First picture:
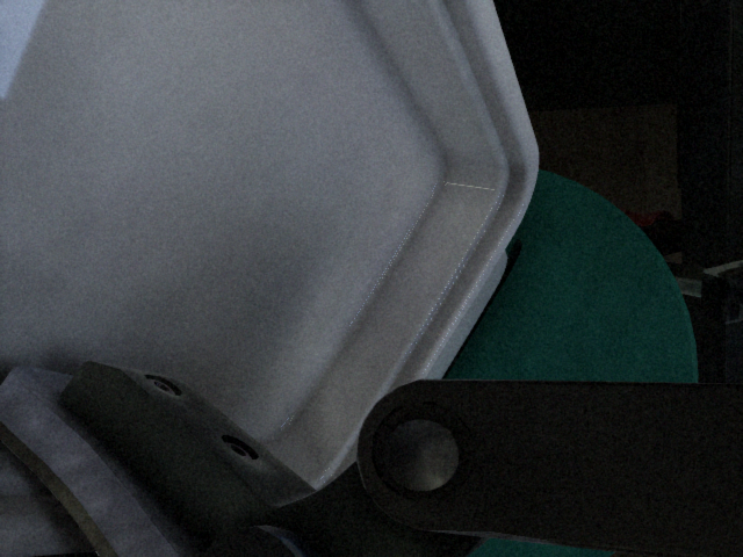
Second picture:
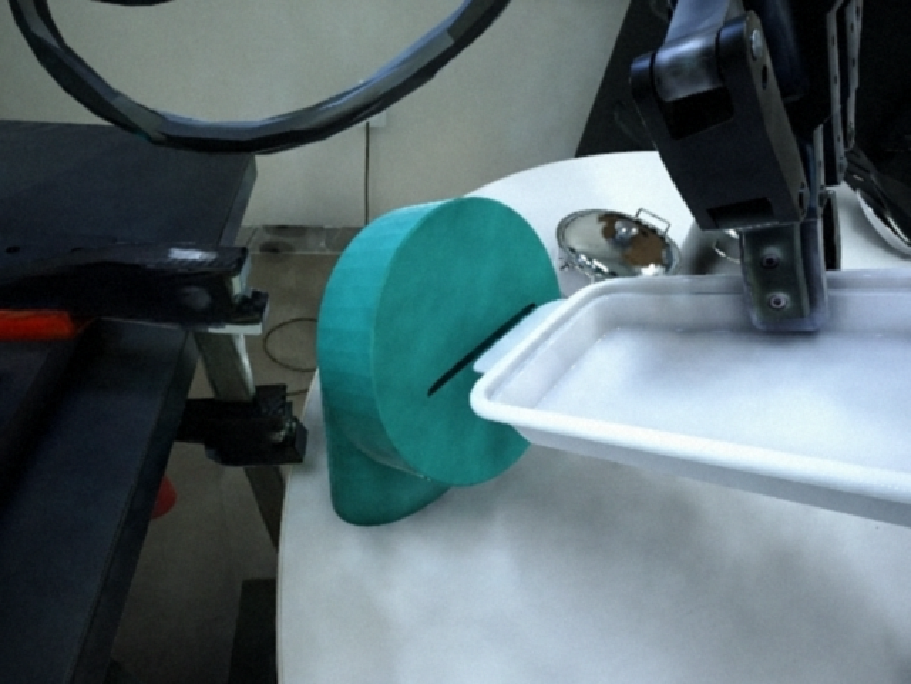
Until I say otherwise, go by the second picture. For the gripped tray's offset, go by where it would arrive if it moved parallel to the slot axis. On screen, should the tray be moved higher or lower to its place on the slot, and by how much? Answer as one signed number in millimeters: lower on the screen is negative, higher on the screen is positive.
-4.4 mm
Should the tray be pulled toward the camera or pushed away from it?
pushed
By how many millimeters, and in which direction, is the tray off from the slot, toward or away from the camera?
1.9 mm toward the camera
